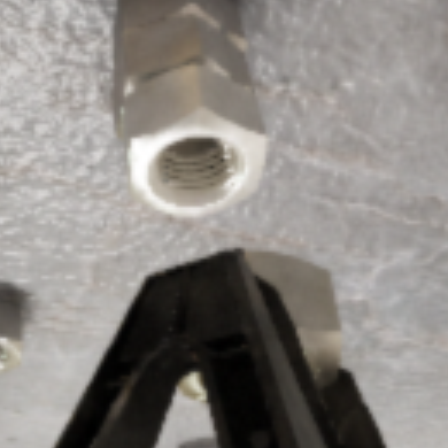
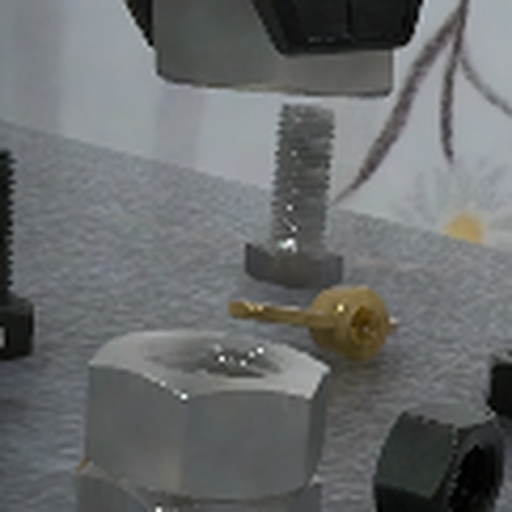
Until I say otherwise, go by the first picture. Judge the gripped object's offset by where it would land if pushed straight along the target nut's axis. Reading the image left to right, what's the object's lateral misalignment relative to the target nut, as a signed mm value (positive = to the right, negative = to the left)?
+4.2 mm
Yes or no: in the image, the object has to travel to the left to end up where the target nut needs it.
Yes
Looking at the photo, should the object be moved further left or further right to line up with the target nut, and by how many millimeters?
Further left, 4.2 mm
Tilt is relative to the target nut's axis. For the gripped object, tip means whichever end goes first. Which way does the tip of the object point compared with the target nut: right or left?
Right
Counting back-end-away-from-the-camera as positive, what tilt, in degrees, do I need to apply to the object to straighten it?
2 degrees
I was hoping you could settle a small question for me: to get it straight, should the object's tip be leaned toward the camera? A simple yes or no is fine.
Yes
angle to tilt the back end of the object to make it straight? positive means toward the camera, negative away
-2°
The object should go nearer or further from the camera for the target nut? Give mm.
Further, 2.0 mm.
